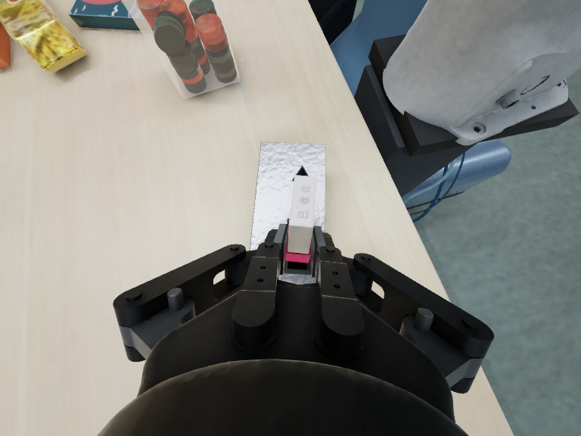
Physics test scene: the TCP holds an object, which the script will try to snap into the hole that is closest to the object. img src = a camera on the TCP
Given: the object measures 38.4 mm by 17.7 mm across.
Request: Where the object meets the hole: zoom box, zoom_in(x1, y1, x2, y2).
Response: zoom_in(240, 170, 360, 290)
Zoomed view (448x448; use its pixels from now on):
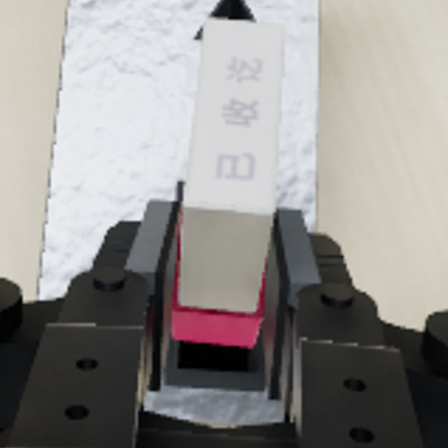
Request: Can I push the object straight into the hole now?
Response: No. Tilt the object's top 10.8° down in the image, pivoting on its lower end. Roll it 2.7° counterclockwise, as seen from its top. Shift the object 4.1 mm down in the image. Then push it straight in.
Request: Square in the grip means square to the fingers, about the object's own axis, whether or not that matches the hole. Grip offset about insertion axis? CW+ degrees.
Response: +1.6°
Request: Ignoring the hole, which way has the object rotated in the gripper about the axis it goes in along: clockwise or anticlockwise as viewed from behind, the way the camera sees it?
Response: clockwise
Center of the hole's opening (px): (219, 282)
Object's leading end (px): (220, 259)
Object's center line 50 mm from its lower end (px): (232, 155)
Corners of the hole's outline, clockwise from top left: (183, 196), (263, 200), (258, 373), (173, 368)
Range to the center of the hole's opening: 18.4 cm
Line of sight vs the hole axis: 7.8°
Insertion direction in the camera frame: [0.01, 0.26, 0.97]
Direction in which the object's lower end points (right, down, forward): [0.00, 0.44, 0.90]
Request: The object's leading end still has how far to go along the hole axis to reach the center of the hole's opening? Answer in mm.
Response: Can't tell exactly when looking along the axis: roughly 2 to 21 mm. A look from the side would settle it.
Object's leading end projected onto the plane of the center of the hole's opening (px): (219, 264)
